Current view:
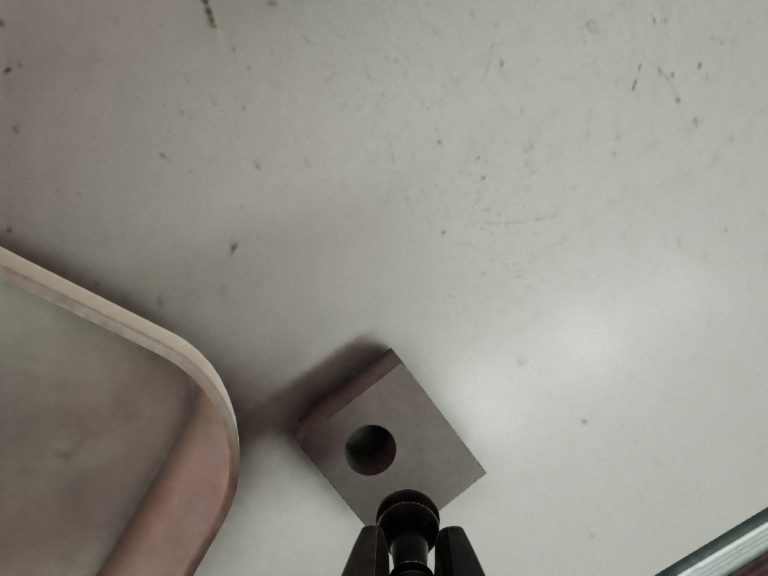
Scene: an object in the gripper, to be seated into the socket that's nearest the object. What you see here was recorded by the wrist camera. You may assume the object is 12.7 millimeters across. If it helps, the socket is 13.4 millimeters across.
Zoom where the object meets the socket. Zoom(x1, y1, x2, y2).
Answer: zoom(320, 356, 540, 576)
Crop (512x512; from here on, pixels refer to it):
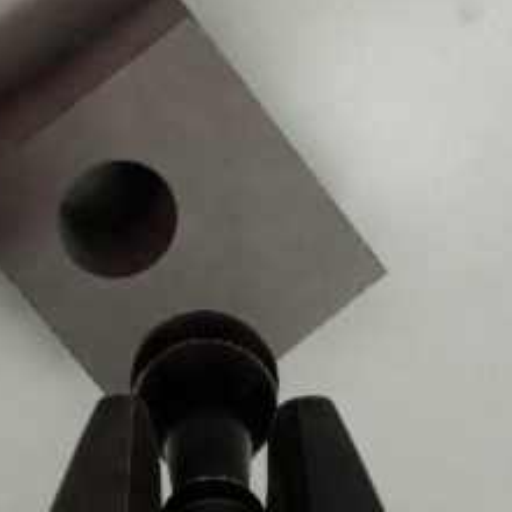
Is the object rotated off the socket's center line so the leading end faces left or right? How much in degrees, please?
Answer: right, 11°
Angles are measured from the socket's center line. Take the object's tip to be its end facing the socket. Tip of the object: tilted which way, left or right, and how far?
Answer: 11° to the right
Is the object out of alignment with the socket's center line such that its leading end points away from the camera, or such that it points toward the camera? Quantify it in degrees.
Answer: toward, 8°
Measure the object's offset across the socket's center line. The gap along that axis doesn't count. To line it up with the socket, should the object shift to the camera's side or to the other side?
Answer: the camera's side
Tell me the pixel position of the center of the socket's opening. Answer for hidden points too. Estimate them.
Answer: (117, 219)
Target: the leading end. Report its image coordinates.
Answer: (203, 369)
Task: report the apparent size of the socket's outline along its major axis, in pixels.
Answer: 123 px
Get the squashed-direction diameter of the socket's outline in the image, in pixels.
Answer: 115 px
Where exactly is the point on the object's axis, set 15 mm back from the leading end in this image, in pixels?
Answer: (211, 505)
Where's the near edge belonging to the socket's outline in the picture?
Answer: (99, 164)
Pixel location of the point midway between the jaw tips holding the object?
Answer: (212, 468)
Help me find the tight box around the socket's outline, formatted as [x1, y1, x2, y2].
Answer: [57, 160, 177, 278]
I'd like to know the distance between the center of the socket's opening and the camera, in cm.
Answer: 14.1 cm
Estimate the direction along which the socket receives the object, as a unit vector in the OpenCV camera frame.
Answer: [-0.14, -0.07, 0.99]
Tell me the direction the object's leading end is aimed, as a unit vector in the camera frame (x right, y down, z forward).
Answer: [0.00, -0.26, 0.97]
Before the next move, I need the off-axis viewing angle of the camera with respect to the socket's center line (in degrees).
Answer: 22°
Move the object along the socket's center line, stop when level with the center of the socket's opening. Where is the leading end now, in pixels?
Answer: (153, 233)
